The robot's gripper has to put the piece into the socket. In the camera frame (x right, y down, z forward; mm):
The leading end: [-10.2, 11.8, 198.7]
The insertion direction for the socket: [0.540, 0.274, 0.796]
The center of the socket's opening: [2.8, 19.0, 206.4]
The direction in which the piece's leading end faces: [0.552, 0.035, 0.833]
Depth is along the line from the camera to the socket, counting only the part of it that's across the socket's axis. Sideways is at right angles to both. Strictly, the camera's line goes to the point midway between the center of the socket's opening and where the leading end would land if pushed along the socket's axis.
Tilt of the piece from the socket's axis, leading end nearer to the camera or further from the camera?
further

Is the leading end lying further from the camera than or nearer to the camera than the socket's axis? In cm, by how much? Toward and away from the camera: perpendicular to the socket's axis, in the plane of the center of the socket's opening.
0.70 cm further

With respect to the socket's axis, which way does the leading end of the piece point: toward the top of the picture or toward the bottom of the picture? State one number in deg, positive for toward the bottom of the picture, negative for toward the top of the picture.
-13

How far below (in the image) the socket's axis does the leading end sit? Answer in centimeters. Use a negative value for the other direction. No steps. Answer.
-0.15
